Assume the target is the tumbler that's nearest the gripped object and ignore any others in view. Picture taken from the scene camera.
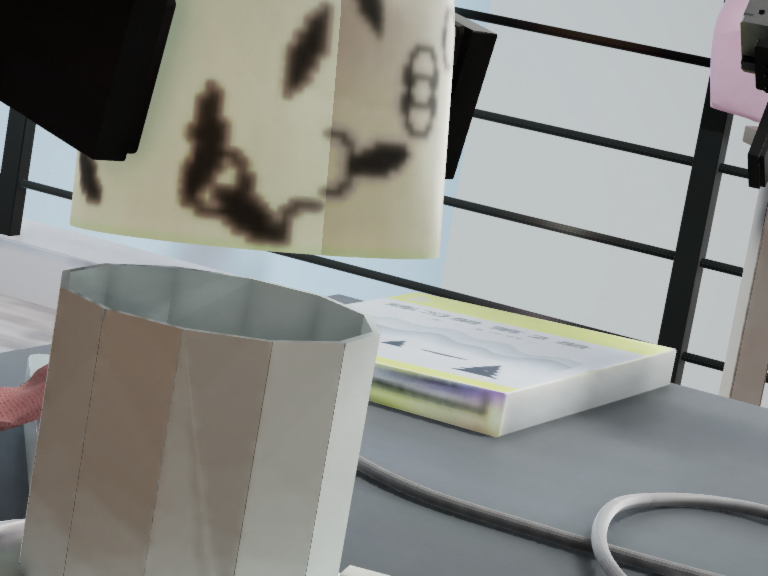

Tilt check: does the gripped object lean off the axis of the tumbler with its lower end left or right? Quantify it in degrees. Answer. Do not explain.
4° right
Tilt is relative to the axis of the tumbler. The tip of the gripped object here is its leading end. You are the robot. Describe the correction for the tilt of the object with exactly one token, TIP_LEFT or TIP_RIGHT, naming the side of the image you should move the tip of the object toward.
TIP_LEFT
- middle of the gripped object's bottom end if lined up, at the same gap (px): (231, 233)
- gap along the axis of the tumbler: 12.6 mm
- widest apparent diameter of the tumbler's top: 323 px
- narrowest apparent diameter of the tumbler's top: 62 px
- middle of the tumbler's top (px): (220, 301)
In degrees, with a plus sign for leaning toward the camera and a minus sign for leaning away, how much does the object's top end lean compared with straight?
-7°
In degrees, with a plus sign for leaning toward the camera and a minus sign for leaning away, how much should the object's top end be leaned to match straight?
+7°
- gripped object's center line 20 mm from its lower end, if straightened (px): (273, 128)
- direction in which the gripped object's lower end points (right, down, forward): [-0.09, 0.99, 0.07]
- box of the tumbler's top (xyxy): [61, 263, 379, 343]
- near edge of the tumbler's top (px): (214, 334)
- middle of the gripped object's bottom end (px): (255, 239)
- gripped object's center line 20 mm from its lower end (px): (265, 126)
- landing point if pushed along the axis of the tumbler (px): (244, 308)
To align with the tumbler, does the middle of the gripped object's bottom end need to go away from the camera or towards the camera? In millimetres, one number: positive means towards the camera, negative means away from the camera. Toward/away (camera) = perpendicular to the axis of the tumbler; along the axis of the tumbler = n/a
-3.0
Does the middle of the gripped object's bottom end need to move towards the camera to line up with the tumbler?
no
